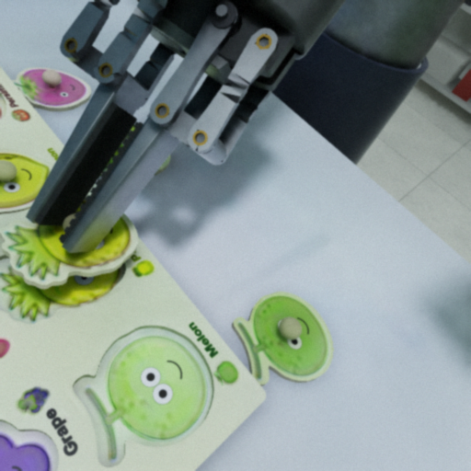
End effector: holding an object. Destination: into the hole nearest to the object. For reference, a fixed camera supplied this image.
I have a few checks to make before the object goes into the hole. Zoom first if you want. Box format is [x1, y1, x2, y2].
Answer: [0, 160, 280, 440]
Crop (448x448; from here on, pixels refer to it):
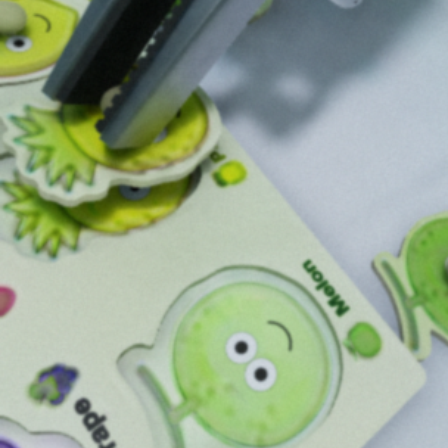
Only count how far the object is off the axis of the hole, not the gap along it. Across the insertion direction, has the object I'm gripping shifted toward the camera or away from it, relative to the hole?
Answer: It has shifted away from the camera.
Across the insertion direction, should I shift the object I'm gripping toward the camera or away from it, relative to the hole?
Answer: I should shift it toward the camera.
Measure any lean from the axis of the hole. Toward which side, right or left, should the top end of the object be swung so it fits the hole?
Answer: left
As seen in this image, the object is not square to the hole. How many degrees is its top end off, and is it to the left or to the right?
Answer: 4 degrees, to the right
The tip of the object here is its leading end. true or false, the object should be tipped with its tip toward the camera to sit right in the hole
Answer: false
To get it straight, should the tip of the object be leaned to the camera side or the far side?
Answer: Lean it 4° to the far side.
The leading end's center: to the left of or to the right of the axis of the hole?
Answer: Right
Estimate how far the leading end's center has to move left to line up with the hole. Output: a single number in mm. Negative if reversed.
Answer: 6.3
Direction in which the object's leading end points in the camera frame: [-0.37, 0.66, 0.66]
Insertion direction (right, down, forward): [-0.31, 0.61, 0.73]
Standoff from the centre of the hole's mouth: 14.3 mm
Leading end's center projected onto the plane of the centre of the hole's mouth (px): x=118, y=155
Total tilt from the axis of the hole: 6°
